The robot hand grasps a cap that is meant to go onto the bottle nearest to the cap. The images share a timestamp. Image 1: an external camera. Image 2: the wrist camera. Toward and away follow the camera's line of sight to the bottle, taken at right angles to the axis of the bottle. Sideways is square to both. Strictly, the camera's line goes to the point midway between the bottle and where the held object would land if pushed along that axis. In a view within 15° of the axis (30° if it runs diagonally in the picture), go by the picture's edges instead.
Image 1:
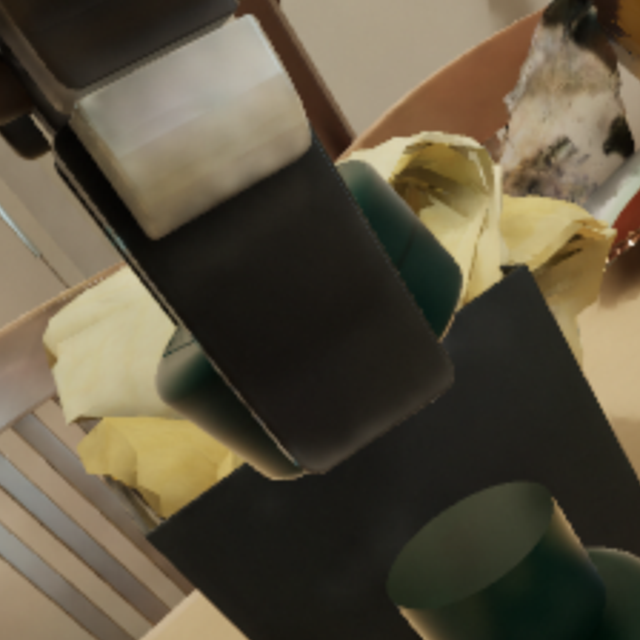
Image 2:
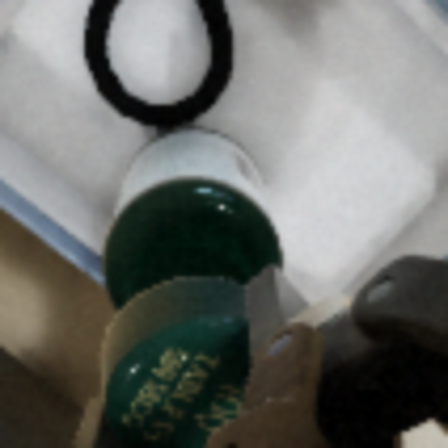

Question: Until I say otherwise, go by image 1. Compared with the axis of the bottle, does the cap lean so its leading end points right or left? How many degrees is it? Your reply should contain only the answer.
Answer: Right, 14 deg
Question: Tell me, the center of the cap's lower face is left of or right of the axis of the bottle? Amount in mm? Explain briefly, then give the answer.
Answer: Leading end at (361,369), bottle at (469,542)
Gap along the axis ≈ 31.3 mm
Pushed straight on, it lands at (478,539)
Its miss has a component of 9.6 px right
Scale that way ≈ 6.2 px/mm
Offset = 9.6 / 6.2 = 1.5 mm
Final answer: Right, 1.5 mm
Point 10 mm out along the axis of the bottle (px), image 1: (435,493)
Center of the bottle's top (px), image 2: (192,304)
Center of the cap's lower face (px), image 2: (192,352)
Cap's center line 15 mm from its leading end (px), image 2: (204,396)
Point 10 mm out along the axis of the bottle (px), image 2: (192,320)
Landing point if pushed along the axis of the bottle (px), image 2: (193,297)
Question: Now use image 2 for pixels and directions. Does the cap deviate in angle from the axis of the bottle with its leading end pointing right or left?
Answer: Left
